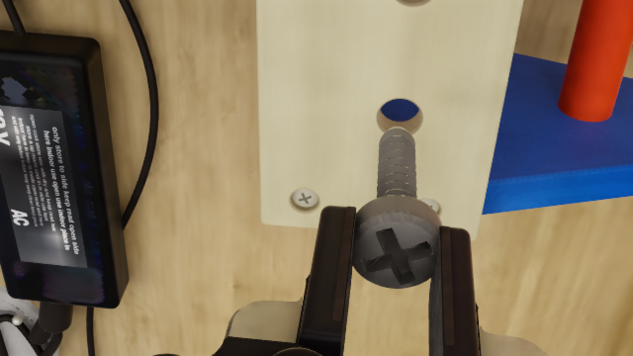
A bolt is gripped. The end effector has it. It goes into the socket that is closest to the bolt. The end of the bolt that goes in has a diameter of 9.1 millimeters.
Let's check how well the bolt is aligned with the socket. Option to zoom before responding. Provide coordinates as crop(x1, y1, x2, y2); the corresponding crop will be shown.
crop(290, 20, 510, 240)
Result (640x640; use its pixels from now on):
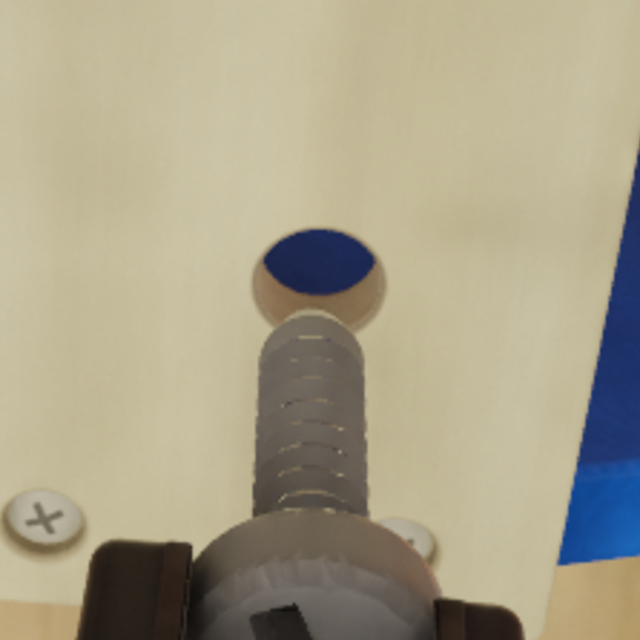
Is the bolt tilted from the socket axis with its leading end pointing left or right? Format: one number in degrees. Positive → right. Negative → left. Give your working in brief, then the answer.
Leading end at (311, 336)
30 mm back along its center line: (310, 527)
If it were straight, that would be at (307, 542)
The difference has a component of 2.2 px right
At about 12.99 px/mm, that's 2.2 / 12.99 = 0.2 mm
Its rear end leans asin(0.2 / 30) = 0° that way
So: 0
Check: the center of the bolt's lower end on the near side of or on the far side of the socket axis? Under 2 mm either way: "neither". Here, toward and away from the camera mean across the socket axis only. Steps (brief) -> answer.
Leading end at (311, 336), socket at (318, 286)
Gap along the axis ≈ 20.6 mm
Pushed straight in, it lands at (313, 222)
Its miss has a component of 64.1 px to the near side
Scale that way ≈ 8.96 px/mm
Offset = 64.1 / 8.96 = 7.2 mm
So: Near side
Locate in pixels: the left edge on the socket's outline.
(255, 286)
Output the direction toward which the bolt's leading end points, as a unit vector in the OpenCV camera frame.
[0.09, -0.54, 0.84]
